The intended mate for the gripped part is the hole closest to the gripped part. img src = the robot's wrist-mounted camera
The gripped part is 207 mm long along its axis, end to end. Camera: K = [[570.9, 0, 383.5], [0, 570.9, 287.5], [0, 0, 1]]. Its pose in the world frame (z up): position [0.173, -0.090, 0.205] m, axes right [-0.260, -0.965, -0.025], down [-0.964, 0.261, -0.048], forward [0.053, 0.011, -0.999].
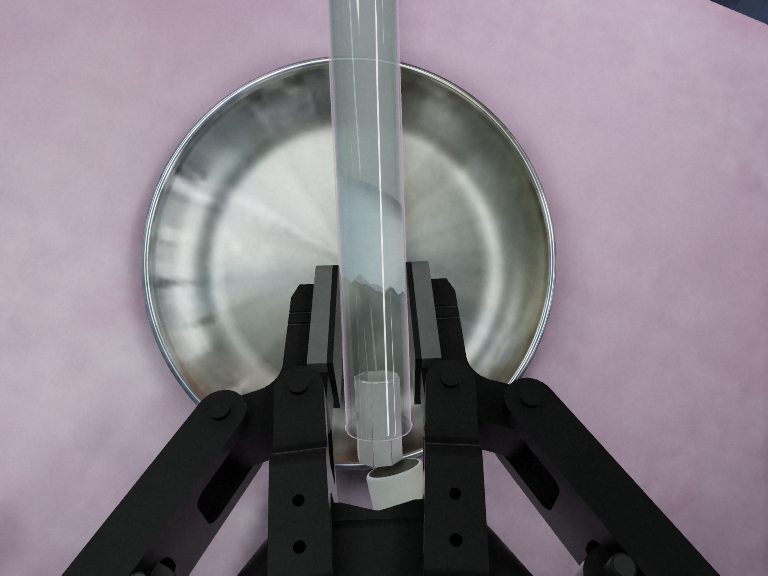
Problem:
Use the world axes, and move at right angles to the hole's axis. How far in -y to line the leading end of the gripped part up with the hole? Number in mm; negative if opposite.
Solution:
3.6
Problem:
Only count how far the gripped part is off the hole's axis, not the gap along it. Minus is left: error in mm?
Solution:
-3.4 mm
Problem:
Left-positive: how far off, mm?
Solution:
3.4 mm
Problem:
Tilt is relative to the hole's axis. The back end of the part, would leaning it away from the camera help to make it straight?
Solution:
Yes
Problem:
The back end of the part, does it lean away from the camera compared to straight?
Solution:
No
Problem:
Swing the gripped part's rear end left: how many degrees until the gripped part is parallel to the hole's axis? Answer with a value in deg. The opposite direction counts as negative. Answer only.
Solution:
12
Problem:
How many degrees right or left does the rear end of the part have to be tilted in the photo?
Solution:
12° left.
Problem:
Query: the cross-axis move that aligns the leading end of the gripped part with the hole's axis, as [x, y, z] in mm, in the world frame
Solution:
[0.0, -3.6, 2.3]
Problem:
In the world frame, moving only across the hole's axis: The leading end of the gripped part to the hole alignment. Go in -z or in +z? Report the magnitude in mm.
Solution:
+z, 2.3 mm
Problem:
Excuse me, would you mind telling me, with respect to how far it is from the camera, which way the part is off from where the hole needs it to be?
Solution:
Too far from the camera
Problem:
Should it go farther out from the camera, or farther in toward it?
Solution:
Farther in toward the camera, 2.6 mm.
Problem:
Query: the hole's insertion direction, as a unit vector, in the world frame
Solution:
[-1.00, 0.00, 0.00]
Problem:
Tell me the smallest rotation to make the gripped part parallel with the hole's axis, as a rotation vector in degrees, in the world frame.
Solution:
[0, 11, 13]
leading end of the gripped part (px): (379, 457)
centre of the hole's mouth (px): (394, 467)
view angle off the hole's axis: 76°
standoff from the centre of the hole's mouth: 3.8 mm
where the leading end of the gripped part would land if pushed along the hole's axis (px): (383, 468)
